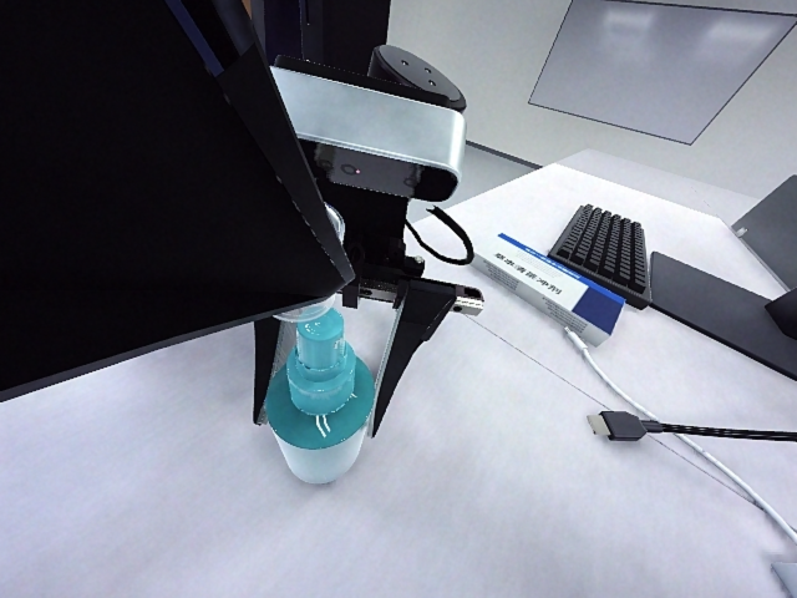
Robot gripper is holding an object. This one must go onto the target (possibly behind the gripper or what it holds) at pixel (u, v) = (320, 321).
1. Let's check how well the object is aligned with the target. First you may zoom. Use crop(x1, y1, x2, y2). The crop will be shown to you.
crop(220, 230, 360, 370)
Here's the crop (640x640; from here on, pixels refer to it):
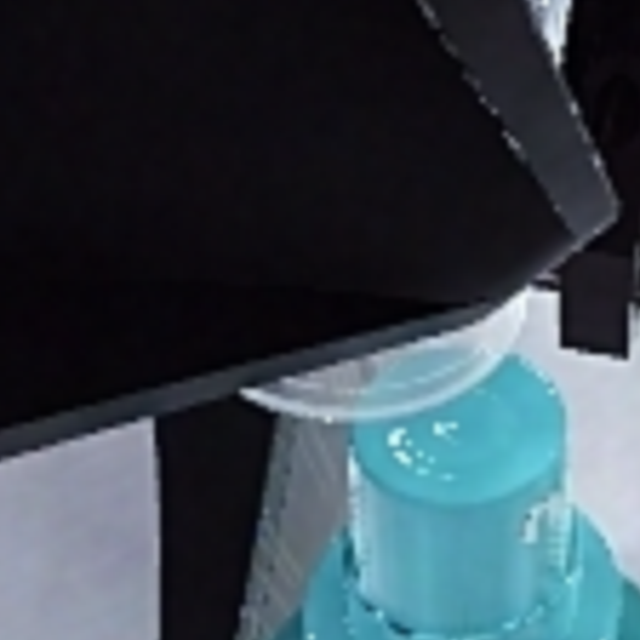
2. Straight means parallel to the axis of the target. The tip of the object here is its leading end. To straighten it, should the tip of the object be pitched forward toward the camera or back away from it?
The tip should be pitched forward toward the camera.
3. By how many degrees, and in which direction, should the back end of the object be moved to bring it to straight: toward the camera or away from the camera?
7°, away from the camera
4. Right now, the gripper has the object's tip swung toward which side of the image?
Left
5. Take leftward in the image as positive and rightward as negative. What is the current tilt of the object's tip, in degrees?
6°
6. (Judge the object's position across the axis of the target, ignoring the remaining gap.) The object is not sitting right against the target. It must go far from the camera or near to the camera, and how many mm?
Near to the camera, by 2.9 mm.
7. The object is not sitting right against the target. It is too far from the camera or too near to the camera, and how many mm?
Too far from the camera, by 2.9 mm.
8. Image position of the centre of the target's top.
[460, 417]
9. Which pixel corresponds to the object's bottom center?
[357, 284]
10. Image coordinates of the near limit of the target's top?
[471, 503]
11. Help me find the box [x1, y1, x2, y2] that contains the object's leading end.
[169, 168, 524, 421]
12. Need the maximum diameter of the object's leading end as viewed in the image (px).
356 px
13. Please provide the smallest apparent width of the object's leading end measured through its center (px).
252 px
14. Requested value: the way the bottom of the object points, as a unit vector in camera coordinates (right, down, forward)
[-0.31, 0.62, 0.72]
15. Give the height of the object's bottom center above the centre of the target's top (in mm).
10.4 mm
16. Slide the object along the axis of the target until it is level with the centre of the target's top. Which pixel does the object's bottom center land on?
[372, 395]
